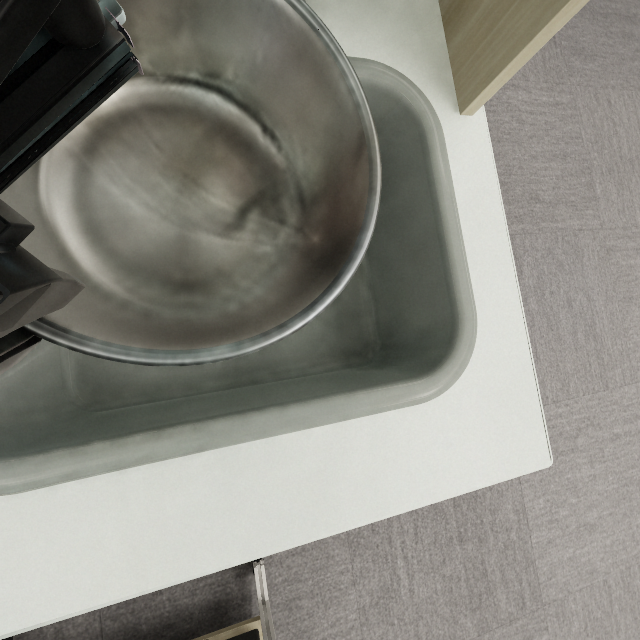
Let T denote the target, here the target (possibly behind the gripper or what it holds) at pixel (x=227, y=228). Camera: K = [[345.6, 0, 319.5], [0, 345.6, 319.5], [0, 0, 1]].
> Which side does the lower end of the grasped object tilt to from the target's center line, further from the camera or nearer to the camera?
Further
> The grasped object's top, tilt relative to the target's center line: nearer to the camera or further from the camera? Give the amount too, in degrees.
Nearer, 4°
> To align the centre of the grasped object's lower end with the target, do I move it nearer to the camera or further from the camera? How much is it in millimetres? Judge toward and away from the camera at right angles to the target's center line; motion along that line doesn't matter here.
Nearer, 5 mm
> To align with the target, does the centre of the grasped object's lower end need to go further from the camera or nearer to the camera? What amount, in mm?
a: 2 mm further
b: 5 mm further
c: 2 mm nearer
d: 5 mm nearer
d
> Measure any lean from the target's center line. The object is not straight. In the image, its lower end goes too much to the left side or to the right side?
left
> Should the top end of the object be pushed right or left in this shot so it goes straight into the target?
Left.
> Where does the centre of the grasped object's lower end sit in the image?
[185, 206]
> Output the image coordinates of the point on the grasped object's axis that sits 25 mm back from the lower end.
[183, 177]
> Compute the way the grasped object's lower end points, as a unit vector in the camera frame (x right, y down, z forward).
[-0.33, 0.06, 0.94]
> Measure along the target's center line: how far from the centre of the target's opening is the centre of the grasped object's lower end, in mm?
12 mm
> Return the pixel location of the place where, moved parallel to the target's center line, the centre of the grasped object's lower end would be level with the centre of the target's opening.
[188, 218]
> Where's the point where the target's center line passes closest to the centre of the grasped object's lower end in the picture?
[227, 216]
